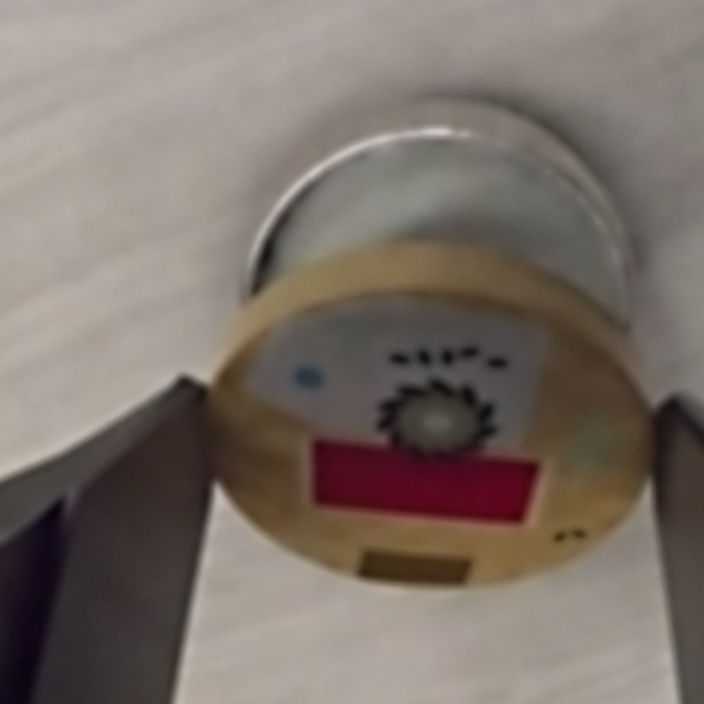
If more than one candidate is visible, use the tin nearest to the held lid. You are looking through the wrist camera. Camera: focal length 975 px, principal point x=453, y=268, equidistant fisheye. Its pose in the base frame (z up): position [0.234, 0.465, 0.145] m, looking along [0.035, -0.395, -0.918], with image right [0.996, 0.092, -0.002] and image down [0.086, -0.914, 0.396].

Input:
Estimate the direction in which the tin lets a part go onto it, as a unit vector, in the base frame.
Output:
[0.00, 0.00, -1.00]
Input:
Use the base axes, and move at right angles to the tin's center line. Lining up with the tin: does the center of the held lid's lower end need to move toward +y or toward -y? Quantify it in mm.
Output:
+y, 9.8 mm
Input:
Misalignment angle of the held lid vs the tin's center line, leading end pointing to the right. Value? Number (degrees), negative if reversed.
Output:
1.1
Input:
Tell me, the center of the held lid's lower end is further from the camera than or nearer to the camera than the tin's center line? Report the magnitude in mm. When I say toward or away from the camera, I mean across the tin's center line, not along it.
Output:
further, 9.8 mm
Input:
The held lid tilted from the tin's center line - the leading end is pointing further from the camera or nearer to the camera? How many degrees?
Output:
nearer, 14.4°
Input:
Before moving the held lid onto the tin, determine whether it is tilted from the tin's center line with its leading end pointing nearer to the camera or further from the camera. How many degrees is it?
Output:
nearer, 14.4°
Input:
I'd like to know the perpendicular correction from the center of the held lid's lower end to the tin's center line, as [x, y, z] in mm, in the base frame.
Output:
[-0.1, 9.8, 0.0]
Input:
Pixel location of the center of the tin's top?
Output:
x=436, y=319
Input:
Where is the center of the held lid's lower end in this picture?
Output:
x=429, y=421
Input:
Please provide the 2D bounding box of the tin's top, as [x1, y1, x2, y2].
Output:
[239, 126, 633, 481]
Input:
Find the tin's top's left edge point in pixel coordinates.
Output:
x=238, y=310
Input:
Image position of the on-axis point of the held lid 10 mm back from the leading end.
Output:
x=426, y=469
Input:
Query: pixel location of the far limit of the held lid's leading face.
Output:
x=425, y=550
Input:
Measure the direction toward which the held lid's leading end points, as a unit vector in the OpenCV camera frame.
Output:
[0.03, -0.61, 0.79]
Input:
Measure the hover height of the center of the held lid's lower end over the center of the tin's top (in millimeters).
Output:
16.2 mm
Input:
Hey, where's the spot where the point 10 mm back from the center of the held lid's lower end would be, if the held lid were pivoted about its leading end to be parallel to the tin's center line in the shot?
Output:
x=428, y=456
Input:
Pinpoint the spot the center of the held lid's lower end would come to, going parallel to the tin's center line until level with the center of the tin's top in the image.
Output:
x=432, y=370
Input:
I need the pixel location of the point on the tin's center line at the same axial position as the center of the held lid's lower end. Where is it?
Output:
x=434, y=367
